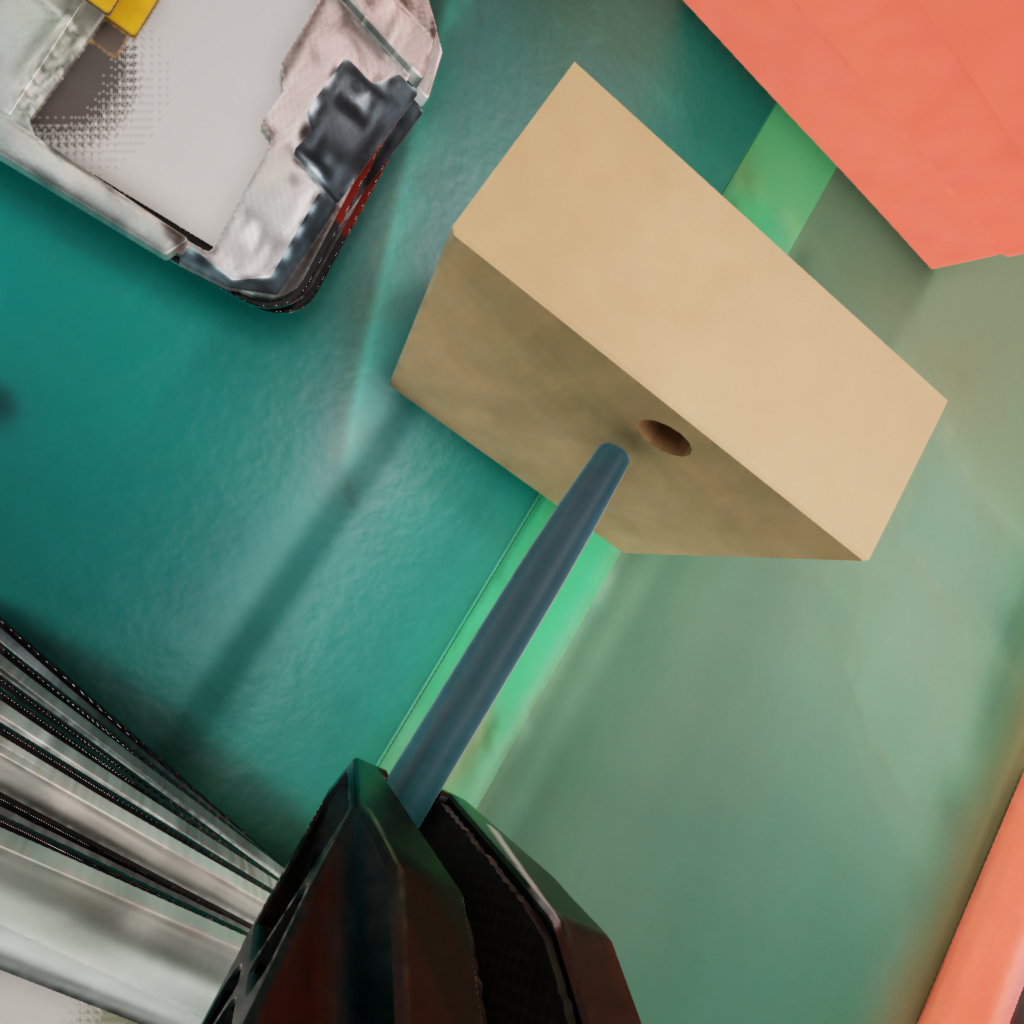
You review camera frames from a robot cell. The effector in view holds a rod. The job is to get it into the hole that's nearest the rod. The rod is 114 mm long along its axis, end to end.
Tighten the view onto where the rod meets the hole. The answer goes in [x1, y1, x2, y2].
[470, 340, 750, 620]
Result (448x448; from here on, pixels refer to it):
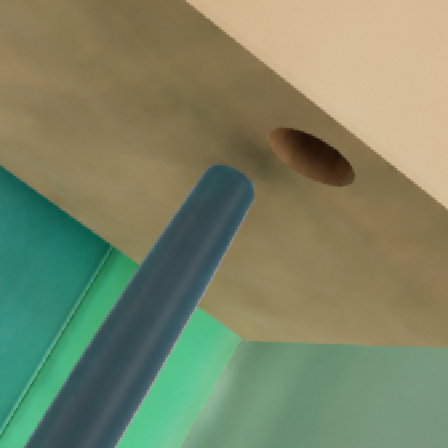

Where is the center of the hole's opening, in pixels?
x=310, y=157

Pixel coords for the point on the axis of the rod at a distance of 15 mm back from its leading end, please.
x=152, y=311

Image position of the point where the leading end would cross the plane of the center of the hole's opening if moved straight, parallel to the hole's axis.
x=253, y=146

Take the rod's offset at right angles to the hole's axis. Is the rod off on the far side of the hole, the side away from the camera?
Yes

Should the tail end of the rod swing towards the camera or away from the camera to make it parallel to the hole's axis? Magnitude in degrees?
0°

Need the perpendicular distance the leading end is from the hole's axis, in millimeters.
6
